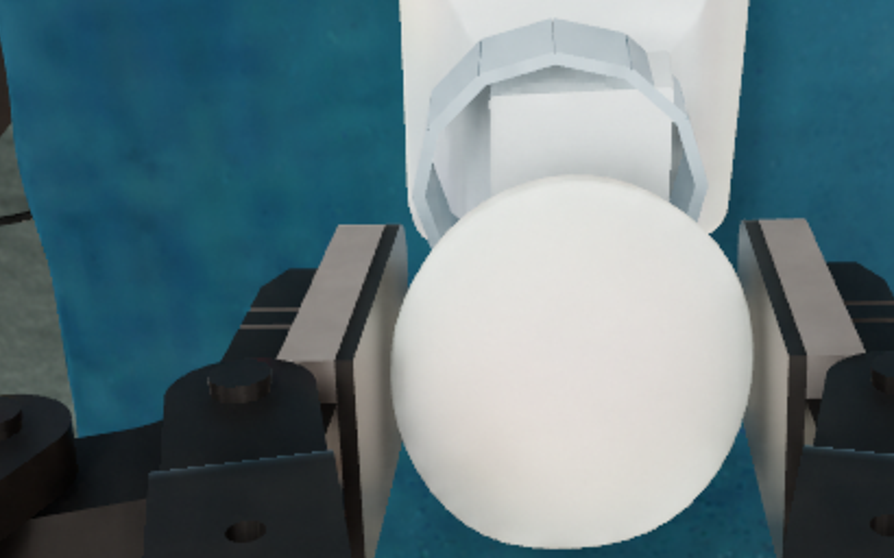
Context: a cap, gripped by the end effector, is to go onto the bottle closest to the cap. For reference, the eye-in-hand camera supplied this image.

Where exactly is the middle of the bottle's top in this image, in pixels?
(562, 189)

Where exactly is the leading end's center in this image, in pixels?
(570, 349)

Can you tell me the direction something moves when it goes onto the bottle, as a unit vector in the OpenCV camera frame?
[-0.02, -0.40, 0.92]

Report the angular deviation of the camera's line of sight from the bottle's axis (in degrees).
25°

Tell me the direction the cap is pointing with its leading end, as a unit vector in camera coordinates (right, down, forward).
[0.00, -0.03, 1.00]

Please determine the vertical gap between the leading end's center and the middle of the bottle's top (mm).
10.8 mm

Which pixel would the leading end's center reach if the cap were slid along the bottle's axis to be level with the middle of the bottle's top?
(567, 298)

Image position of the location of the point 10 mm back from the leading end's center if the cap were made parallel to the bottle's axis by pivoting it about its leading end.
(573, 401)

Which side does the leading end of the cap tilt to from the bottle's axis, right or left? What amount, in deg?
0°

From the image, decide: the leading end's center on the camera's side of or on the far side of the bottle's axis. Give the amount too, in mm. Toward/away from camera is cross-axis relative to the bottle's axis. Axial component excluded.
Far side, 13.6 mm

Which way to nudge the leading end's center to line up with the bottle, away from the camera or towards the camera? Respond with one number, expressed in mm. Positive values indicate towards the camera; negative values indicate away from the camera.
13.6

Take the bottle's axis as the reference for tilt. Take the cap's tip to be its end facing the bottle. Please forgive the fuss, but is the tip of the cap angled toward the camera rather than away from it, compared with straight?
No
